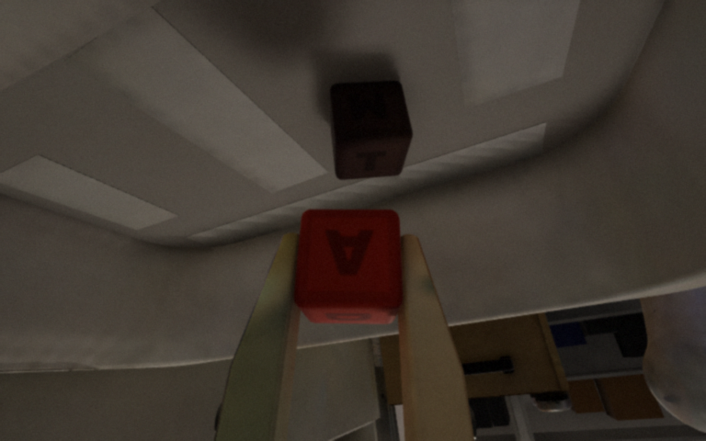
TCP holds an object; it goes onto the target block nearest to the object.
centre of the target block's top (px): [372, 161]
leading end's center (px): [351, 226]
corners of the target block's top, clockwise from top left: [337, 141], [412, 137], [400, 177], [337, 181]
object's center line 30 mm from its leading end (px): [349, 304]
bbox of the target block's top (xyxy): [337, 137, 412, 181]
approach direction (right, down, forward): [-0.11, -0.90, 0.41]
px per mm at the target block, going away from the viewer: 1.2
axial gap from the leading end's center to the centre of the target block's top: 37.2 mm
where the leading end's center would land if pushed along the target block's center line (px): [342, 148]
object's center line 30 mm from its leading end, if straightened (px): [360, 304]
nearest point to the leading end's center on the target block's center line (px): [384, 234]

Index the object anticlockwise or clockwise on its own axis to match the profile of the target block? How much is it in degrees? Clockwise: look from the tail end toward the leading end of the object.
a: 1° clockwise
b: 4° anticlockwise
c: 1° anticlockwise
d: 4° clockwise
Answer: d

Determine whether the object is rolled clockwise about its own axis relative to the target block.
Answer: no

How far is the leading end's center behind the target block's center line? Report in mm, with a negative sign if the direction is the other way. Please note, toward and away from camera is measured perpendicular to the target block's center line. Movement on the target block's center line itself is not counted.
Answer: -13.1

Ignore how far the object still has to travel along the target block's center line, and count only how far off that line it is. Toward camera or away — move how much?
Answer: 13.1 mm away from the camera.

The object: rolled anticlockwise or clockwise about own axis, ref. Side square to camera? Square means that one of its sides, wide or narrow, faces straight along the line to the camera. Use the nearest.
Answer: anticlockwise

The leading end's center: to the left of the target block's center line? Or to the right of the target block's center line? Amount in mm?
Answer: left, 12.6 mm

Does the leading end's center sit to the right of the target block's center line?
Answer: no

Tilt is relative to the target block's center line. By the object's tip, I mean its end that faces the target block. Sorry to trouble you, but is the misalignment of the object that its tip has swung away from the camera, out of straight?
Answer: Yes

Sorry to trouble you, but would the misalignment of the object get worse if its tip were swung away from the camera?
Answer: Yes

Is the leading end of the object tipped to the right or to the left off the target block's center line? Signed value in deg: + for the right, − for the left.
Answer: +7

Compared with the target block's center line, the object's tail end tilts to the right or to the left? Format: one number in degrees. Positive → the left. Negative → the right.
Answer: +7
